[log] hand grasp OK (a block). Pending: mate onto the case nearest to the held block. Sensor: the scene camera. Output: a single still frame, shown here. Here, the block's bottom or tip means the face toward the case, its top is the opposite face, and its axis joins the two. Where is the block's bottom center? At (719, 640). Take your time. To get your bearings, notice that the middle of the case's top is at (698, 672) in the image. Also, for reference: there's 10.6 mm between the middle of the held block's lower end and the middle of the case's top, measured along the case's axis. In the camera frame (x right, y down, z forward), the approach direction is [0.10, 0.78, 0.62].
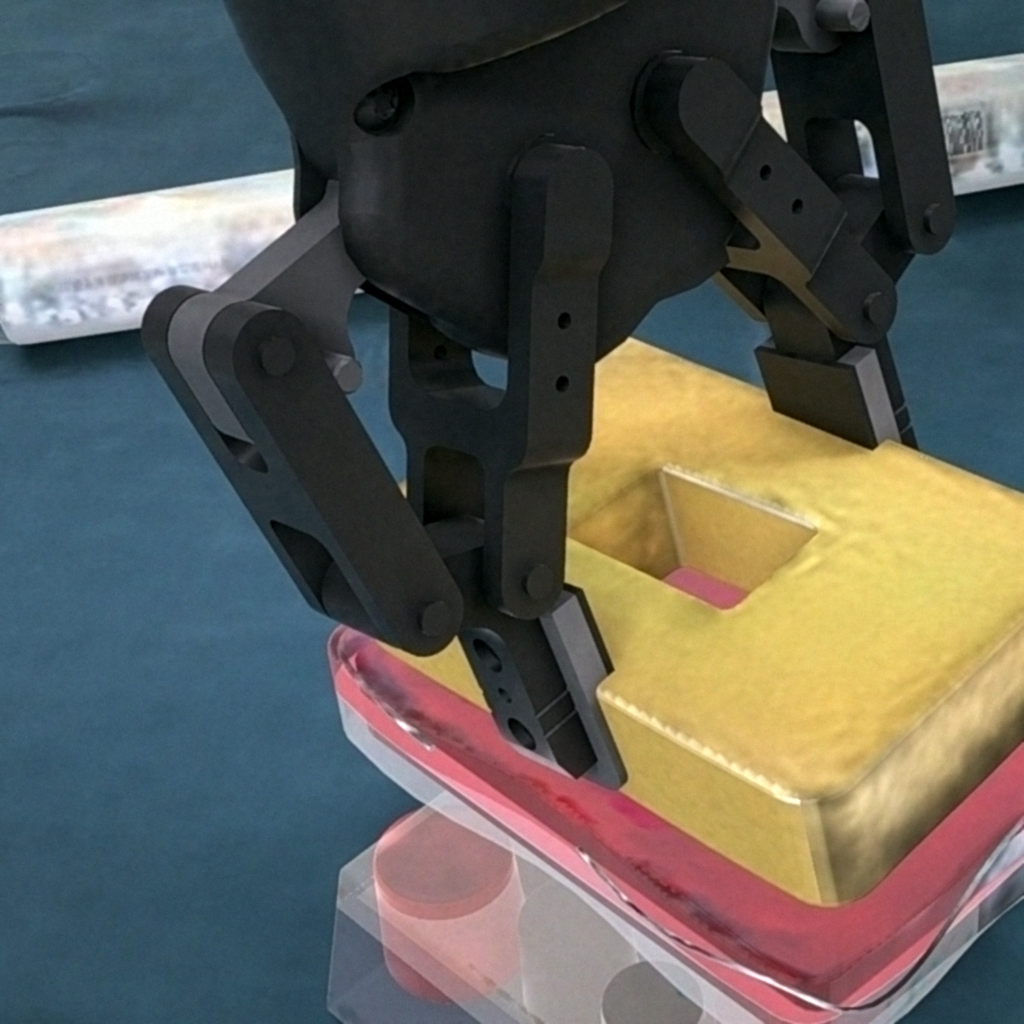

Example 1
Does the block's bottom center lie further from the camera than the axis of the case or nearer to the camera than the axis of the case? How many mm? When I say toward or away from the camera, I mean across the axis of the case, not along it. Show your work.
Bottom at (719, 640), case at (698, 672)
Gap along the axis ≈ 10.6 mm
Pushed straight on, it lands at (722, 685)
Its miss has a component of 14.0 px nearer to the camera
Scale that way ≈ 3.91 px/mm
Offset = 14.0 / 3.91 = 3.6 mm
=> Nearer, 3.6 mm

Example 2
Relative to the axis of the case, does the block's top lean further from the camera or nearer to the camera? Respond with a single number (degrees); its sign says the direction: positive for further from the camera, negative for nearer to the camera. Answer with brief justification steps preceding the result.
If it were straight, the block would be seen about 48° from end-on
It's seen about 48° from end-on
Its top leans 48 - 48 = 0°
=> 0

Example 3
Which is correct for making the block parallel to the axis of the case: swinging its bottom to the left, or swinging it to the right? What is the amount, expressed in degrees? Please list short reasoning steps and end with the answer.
Bottom at (719, 640)
20 mm back along its center line: (699, 553)
If it were straight, that would be at (715, 550)
The difference has a component of 15.8 px to the left
At about 6.06 px/mm, that's 15.8 / 6.06 = 2.6 mm
Its top leans asin(2.6 / 20) = 7° that way, so its bottom points to the right
=> Left, 7°

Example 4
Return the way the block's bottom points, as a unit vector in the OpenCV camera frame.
[0.23, 0.76, 0.61]

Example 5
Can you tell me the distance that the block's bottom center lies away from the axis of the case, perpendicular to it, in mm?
5.4 mm

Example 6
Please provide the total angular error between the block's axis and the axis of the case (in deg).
8°
